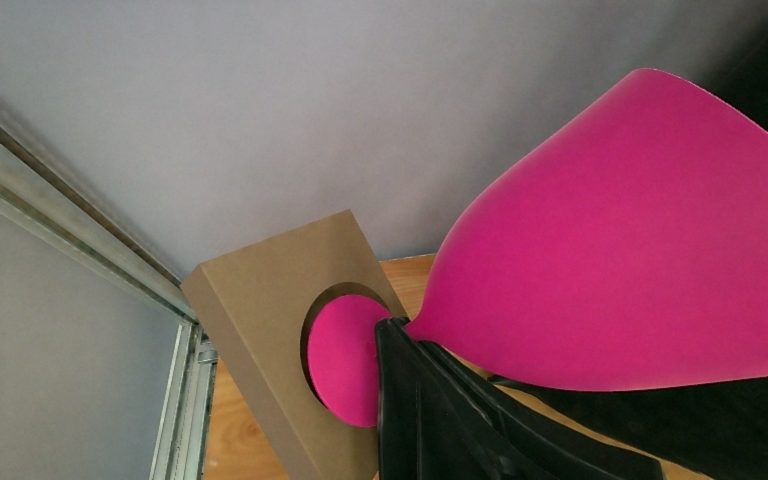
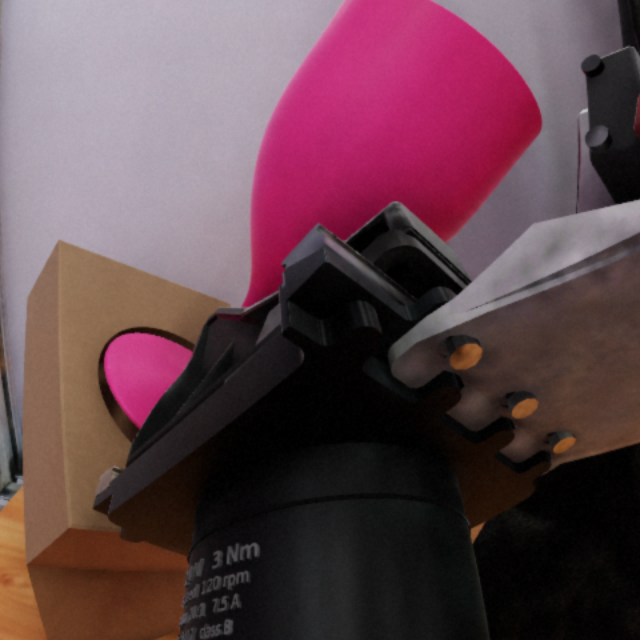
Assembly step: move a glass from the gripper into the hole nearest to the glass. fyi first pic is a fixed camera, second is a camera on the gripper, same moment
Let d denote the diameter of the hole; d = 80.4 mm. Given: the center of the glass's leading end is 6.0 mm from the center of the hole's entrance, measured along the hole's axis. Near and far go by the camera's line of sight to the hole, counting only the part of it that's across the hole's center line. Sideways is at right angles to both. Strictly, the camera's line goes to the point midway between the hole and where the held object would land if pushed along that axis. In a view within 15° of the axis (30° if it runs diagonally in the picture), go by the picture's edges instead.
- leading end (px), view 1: (363, 353)
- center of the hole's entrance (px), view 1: (357, 342)
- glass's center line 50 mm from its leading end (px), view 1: (420, 328)
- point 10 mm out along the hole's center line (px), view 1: (367, 340)
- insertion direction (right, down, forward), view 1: [-0.69, 0.35, 0.63]
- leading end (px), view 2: (183, 398)
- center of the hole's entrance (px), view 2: (181, 397)
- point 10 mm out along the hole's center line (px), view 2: (194, 384)
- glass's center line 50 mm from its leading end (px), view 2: (256, 308)
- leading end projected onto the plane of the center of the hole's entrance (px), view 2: (176, 406)
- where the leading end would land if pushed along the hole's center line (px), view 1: (357, 354)

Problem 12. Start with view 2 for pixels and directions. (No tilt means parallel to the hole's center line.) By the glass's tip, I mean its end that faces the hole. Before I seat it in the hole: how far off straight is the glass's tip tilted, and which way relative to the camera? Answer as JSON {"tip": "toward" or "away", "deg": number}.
{"tip": "toward", "deg": 9}

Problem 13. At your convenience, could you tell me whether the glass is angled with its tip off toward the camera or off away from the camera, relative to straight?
Toward

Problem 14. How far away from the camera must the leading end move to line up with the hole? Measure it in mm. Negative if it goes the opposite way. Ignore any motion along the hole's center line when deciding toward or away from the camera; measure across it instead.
6.8

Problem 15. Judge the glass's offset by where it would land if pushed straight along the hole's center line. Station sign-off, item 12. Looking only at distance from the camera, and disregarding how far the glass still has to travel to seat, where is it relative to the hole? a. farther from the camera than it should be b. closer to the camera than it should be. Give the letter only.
b

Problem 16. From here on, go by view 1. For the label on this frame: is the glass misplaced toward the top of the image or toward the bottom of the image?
Bottom

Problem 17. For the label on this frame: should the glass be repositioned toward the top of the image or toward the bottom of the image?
Top

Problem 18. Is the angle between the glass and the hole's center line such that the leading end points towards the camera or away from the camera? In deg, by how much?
away, 2°
